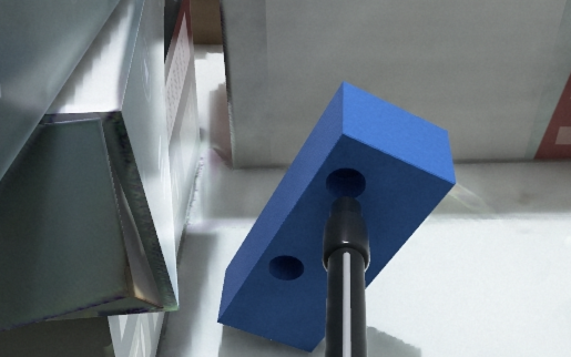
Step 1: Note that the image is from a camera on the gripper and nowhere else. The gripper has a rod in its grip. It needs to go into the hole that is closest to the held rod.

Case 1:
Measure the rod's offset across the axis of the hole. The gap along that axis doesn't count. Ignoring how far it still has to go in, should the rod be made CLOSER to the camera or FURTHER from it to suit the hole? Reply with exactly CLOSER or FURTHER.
CLOSER
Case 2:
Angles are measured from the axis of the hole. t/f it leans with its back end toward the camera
true
